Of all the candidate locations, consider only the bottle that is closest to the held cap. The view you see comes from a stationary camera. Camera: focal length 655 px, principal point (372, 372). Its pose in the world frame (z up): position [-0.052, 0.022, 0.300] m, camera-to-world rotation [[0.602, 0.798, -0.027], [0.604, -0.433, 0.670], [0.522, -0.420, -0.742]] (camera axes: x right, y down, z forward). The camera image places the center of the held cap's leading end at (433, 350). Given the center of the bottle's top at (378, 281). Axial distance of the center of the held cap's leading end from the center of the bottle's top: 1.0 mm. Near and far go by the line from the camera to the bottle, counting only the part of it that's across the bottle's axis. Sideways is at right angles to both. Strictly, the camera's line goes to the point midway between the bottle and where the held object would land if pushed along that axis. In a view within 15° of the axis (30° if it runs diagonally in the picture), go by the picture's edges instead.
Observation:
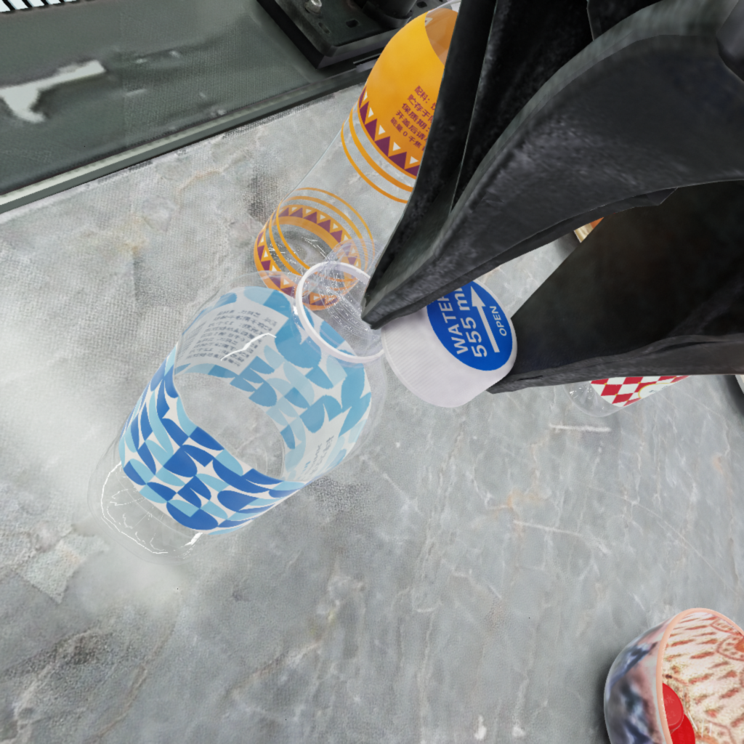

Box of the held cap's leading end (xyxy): [380, 297, 481, 407]
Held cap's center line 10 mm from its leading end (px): (458, 331)
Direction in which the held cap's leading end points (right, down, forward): [-0.52, 0.42, 0.74]
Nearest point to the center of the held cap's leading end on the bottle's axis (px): (380, 279)
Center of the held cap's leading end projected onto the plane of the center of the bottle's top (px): (430, 352)

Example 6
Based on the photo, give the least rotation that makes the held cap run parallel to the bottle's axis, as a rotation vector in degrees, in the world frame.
[0, 0, 0]

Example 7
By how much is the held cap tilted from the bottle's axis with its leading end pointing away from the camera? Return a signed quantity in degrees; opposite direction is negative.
0

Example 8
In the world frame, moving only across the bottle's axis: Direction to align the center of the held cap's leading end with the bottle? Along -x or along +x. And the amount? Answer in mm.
-x, 21.8 mm

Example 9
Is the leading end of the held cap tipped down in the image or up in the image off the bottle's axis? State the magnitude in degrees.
0°

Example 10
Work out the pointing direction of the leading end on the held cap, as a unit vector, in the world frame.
[0.01, 0.00, -1.00]
